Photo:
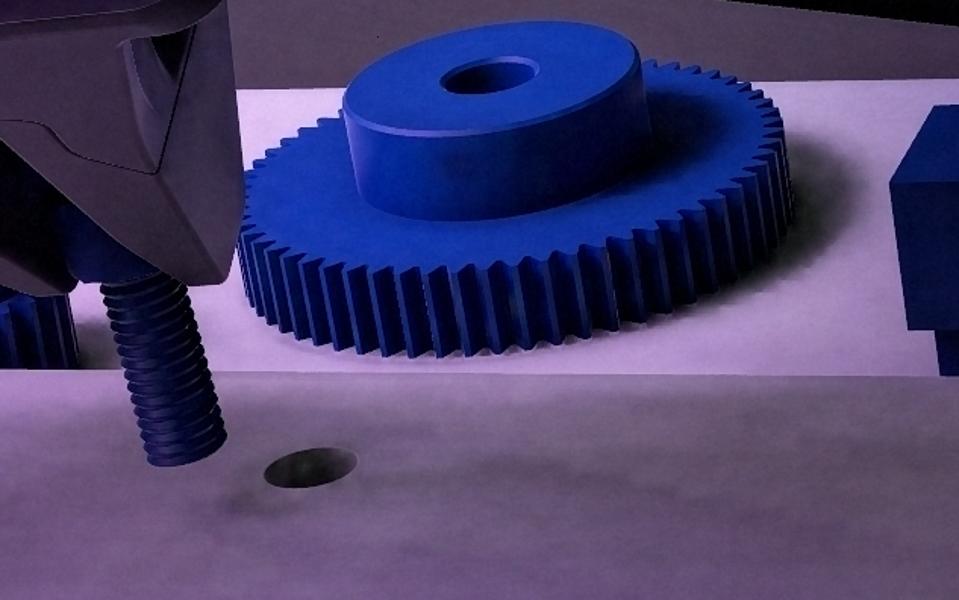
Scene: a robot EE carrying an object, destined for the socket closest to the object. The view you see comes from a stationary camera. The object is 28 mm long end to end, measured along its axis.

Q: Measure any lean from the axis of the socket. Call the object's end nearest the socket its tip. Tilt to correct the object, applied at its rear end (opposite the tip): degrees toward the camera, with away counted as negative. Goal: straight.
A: 2°

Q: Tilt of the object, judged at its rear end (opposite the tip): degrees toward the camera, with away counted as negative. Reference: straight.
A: -2°

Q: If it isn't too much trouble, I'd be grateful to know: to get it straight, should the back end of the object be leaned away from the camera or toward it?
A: Toward

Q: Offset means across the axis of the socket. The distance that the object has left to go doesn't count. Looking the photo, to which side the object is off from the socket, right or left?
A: Left

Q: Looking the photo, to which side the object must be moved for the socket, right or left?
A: Right

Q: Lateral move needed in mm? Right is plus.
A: 11.4 mm

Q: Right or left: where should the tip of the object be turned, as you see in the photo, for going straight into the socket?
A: left

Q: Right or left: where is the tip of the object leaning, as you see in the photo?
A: right

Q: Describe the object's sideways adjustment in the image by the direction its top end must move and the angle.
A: Right, 4°

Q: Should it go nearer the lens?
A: No
